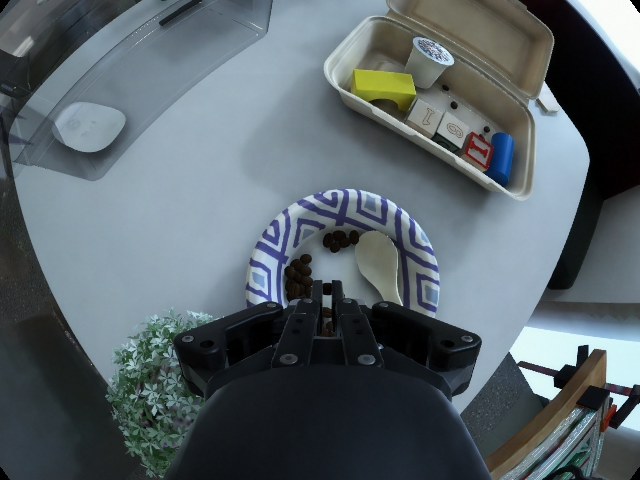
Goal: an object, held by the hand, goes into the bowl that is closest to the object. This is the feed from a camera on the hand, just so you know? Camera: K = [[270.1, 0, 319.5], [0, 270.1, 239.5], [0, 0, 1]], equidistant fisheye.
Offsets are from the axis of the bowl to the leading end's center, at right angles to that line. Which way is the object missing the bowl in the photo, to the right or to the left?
It's missing it to the left.

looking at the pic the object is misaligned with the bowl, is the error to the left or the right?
to the left

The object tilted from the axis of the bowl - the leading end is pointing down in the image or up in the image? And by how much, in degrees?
Can't tell exactly from this view: probably between 36° up and 2° up. A closer look or another angle would help.

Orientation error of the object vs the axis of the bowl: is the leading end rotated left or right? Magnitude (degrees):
Hard to tell from this view: probably between 23° left and 12° right. A closer look or another angle would help.

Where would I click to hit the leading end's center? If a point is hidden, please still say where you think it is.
(327, 288)

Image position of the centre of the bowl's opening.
(350, 288)

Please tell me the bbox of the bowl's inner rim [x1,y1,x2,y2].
[258, 200, 430, 374]

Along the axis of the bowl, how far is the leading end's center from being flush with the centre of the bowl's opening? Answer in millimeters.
Unclear when looking along the axis: about 0 to 20 mm. A look from the side would settle it.

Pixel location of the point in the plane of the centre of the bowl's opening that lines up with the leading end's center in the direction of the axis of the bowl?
(326, 287)
